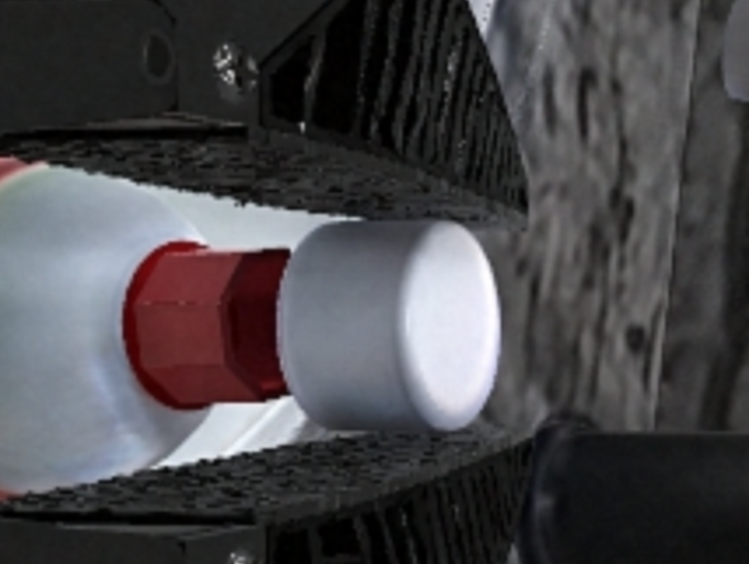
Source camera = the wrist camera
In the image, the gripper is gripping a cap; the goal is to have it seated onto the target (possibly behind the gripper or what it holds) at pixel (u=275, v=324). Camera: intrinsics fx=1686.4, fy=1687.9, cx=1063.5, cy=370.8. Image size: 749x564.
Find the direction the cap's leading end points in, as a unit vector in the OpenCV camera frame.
[-1.00, 0.00, 0.09]
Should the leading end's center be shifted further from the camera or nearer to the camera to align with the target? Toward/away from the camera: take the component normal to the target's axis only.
Further
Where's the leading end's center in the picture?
(329, 326)
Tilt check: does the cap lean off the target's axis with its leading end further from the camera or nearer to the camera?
Nearer
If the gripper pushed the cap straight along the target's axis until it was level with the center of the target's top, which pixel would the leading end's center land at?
(252, 328)
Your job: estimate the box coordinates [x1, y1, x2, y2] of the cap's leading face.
[270, 221, 381, 432]
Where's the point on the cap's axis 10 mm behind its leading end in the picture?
(417, 326)
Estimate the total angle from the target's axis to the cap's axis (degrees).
9
